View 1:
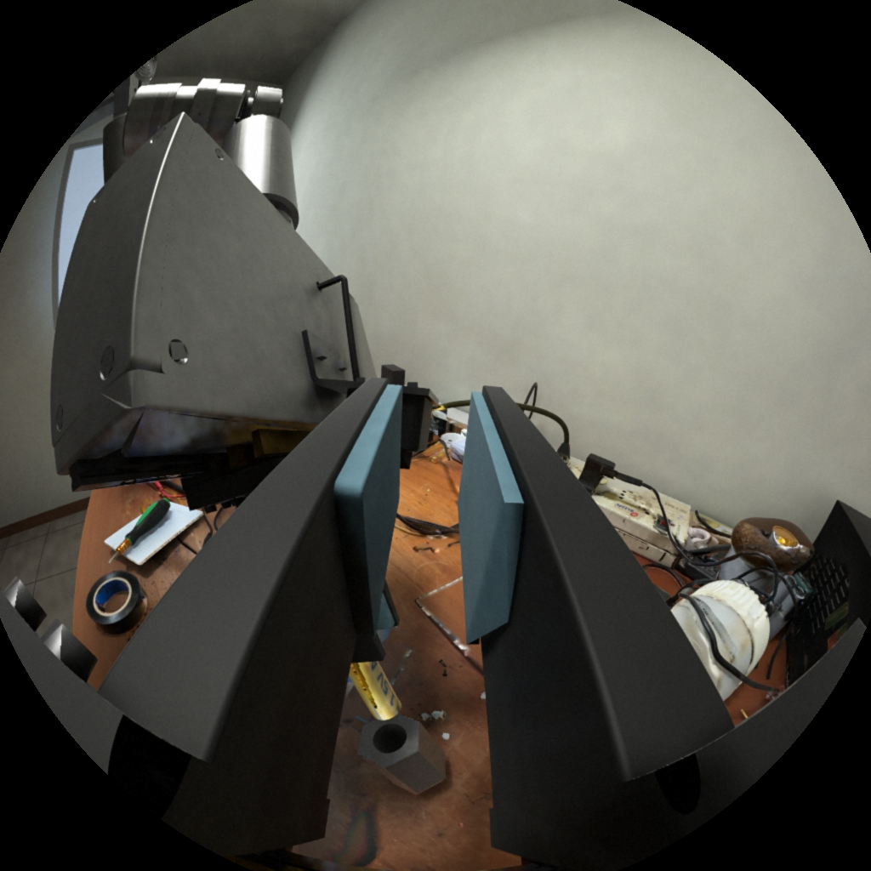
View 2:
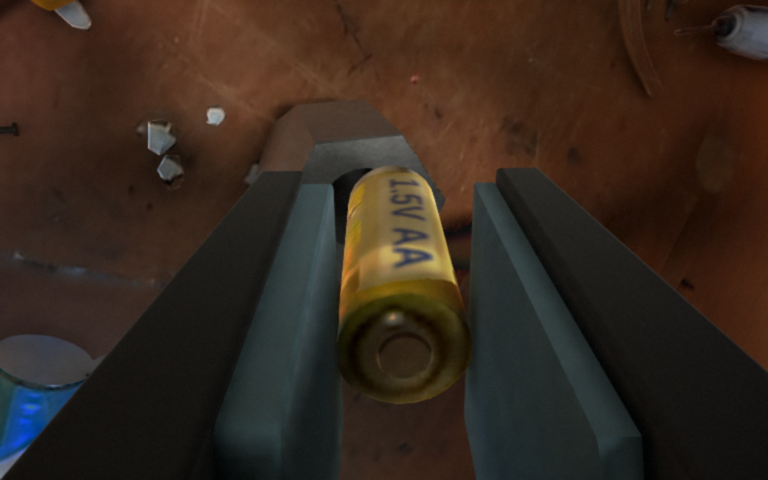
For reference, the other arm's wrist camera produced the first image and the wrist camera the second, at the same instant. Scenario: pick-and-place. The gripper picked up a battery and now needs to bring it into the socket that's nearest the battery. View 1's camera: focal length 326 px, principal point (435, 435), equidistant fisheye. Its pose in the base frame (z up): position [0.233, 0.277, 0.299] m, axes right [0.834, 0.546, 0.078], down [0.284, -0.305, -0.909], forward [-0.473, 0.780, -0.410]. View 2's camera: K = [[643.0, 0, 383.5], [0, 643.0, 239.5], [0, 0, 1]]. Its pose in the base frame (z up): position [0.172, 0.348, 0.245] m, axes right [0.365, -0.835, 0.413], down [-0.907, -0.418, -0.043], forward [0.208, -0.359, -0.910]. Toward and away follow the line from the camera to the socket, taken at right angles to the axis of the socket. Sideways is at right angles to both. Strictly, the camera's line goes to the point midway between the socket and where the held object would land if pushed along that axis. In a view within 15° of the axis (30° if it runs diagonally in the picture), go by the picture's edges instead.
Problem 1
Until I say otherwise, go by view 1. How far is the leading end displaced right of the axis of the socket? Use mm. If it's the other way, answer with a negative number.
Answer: 8.3
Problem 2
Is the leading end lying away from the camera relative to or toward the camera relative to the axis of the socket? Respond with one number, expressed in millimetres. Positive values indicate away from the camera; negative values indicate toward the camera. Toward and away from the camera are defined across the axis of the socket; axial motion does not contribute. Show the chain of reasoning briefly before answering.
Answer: View 1: leading end at (386, 709), socket at (388, 738)
View 2: leading end at (391, 205), socket at (364, 211)
Let g be the gap along the axis, d the offset away from view 1's camera, and s the offset to the right in view 1
s ≈ 8.3 mm
In view 1 it looks 11.0 mm out along the axis: 0.59 g + 0.81 d - 0.03 s = 11.0
In view 2 it looks 4.4 mm across the axis (right is positive): -0.97 d - 0.26 s = 4.4
Solving: g = 28.3 mm, d = -6.8 mm
=> -6.8
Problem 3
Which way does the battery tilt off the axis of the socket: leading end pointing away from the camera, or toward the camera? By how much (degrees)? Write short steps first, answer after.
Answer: If it were straight, the battery would be seen about 40° from end-on
It's seen about 50° from end-on
Its back end leans 50 - 40 = 10° away from the camera, so its leading end points toward the camera
=> toward, 10 degrees
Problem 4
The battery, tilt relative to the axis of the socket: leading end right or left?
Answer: left
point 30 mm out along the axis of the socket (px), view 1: (362, 709)
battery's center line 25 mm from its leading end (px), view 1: (363, 670)
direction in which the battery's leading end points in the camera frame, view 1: [0.31, 0.95, -0.03]
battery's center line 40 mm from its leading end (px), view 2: (403, 332)
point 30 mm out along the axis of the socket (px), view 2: (396, 268)
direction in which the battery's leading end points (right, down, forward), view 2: [-0.02, -0.39, 0.92]
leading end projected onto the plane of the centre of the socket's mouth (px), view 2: (361, 162)
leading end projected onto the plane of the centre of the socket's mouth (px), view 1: (409, 737)
